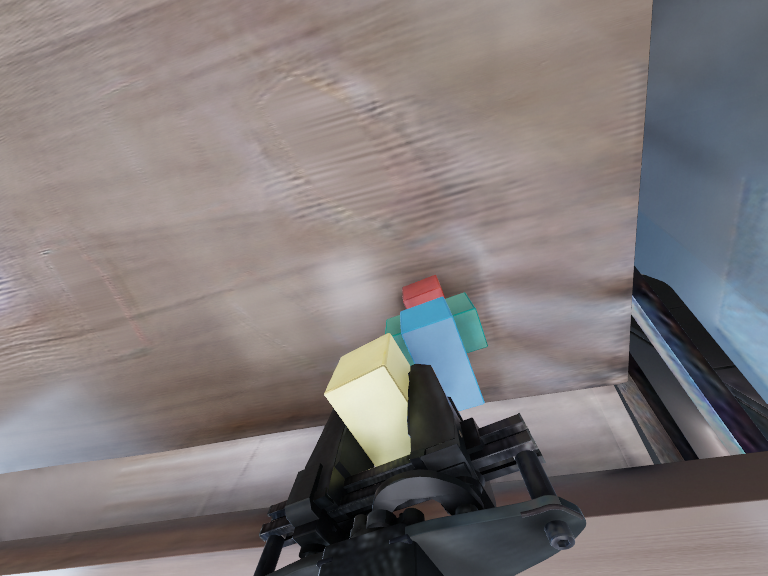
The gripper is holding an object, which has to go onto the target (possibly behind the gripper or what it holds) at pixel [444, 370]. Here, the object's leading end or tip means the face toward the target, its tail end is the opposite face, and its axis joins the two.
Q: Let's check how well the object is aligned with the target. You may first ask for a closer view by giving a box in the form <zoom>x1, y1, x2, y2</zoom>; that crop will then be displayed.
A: <zoom>250, 160, 540, 450</zoom>
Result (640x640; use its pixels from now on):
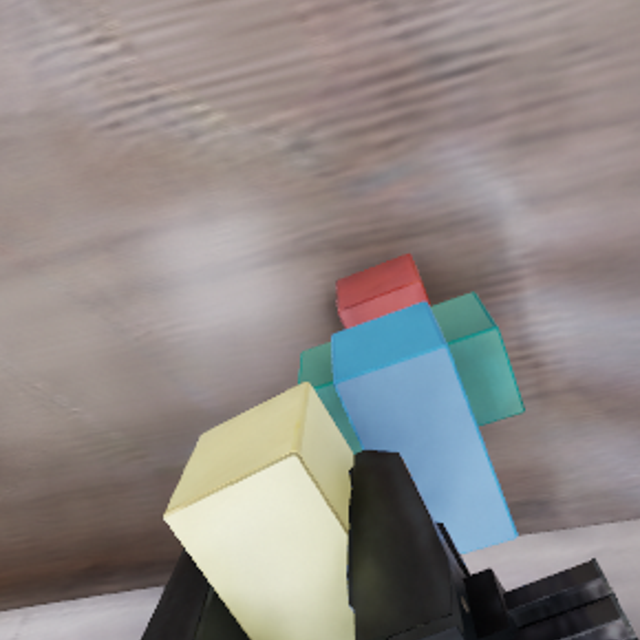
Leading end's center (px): (322,514)
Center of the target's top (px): (430,464)
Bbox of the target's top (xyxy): [330, 341, 521, 570]
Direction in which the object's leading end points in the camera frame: [0.08, -0.27, 0.96]
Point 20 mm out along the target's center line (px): (444,521)
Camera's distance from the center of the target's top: 16.3 cm
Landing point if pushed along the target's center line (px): (322,469)
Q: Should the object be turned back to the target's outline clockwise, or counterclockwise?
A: clockwise
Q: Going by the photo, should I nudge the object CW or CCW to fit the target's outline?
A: Nudge it 8° CW.
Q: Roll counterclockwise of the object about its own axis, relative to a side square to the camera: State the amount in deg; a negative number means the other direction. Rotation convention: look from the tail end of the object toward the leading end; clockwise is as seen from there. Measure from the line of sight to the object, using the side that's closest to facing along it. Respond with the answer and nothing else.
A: +33
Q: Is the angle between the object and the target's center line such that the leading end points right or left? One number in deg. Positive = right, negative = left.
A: +2
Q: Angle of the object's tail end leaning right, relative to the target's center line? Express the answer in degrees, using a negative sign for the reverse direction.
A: -2
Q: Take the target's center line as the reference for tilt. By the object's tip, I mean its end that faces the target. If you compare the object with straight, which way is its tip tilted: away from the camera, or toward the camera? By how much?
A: Away from the camera, 5 degrees
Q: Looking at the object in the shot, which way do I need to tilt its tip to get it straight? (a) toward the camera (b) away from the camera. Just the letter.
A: a
